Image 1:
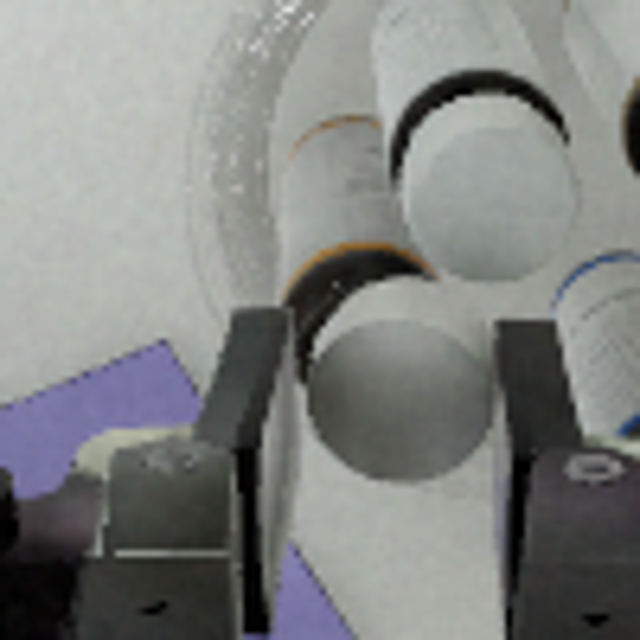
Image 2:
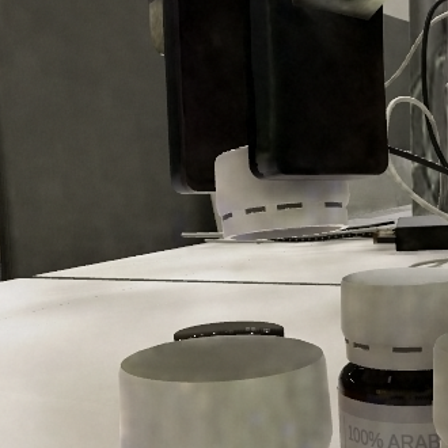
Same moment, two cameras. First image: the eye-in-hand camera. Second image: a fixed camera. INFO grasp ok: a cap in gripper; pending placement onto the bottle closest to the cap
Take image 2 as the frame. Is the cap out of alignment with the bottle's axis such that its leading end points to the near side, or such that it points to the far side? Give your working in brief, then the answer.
If it were straight, the cap would be seen about 85° from end-on
It's seen about 95° from end-on
Its tail end leans 95 - 85 = 10° to the far side, so its leading end points to the near side
So: Near side
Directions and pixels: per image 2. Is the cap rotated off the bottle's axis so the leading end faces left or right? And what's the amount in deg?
2 degrees right
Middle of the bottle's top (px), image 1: (368, 365)
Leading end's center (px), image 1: (410, 355)
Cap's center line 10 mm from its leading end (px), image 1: (401, 391)
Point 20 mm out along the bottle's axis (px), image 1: (374, 441)
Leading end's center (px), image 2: (285, 233)
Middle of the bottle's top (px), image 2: (229, 331)
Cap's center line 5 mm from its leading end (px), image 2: (283, 203)
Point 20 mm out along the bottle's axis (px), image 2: (221, 210)
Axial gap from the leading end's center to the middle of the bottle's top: 15.6 mm
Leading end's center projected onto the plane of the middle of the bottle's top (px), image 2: (290, 326)
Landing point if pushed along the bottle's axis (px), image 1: (402, 301)
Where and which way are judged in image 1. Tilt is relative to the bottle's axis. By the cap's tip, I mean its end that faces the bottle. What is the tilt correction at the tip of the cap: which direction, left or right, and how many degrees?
Left, 9°
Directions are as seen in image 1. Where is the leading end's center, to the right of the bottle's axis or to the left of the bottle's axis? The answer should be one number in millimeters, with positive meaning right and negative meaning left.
5.2
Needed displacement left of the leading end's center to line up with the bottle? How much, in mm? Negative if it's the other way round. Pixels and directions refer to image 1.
5.2
